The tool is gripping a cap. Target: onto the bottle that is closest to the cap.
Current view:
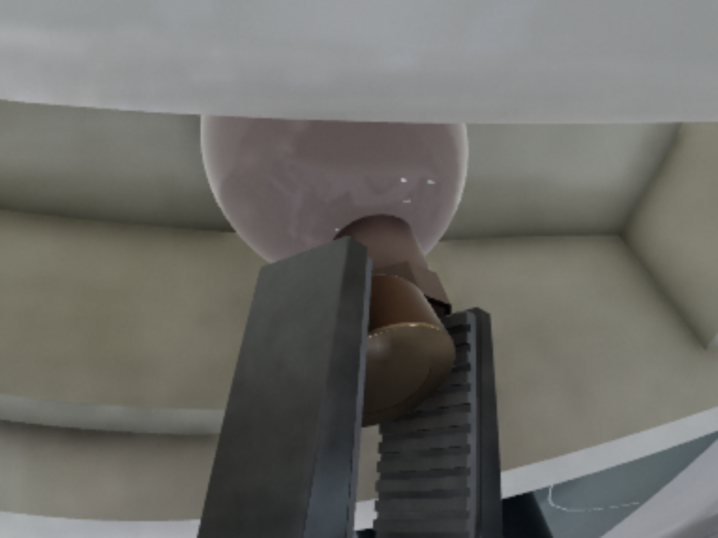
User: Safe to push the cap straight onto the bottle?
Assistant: Not yet. Swing the cap's tail end 7.6° left and 3.1° to the far side, pivoting on its leading end. Move the cap 8.6 mm right and 11.4 mm to the far side. Then slide it straight on.
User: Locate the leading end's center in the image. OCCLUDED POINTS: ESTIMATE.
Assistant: (357, 328)
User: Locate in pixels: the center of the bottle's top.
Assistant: (402, 331)
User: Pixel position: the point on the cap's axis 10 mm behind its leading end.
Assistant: (375, 365)
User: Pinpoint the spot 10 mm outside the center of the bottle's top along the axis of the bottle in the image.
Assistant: (415, 367)
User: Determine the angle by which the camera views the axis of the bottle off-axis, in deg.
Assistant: 54.9°
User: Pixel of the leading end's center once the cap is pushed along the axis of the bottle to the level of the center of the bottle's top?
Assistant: (352, 313)
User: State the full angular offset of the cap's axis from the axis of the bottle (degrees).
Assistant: 8.1°
